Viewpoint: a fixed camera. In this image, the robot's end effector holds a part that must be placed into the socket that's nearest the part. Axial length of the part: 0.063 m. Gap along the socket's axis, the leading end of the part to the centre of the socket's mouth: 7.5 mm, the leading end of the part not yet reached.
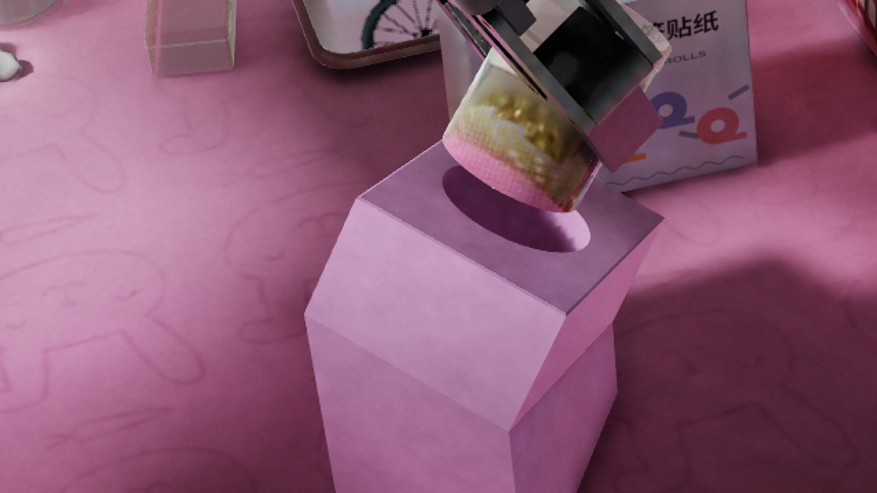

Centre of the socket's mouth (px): (516, 207)
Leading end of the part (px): (509, 173)
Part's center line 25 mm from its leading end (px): (545, 109)
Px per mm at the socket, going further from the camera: 1.1
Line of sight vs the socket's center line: 68 degrees
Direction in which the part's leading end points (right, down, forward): [-0.47, 0.83, 0.31]
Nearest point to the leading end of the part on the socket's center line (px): (525, 188)
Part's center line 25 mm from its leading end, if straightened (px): (539, 108)
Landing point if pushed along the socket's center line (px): (500, 191)
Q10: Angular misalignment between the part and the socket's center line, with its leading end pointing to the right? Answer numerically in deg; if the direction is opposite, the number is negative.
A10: -4
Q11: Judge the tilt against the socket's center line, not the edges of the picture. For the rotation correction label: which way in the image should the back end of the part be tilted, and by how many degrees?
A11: Left, 4°
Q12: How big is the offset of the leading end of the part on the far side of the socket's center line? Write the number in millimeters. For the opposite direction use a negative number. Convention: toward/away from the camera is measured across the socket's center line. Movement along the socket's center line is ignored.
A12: 6
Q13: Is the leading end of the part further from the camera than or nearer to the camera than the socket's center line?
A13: Further
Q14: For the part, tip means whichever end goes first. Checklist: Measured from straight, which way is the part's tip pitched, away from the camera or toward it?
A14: The tip is pitched 5° toward the camera.
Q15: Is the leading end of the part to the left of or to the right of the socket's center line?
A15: Left
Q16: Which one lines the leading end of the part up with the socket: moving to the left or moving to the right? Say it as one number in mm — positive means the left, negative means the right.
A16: -7
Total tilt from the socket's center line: 6 degrees
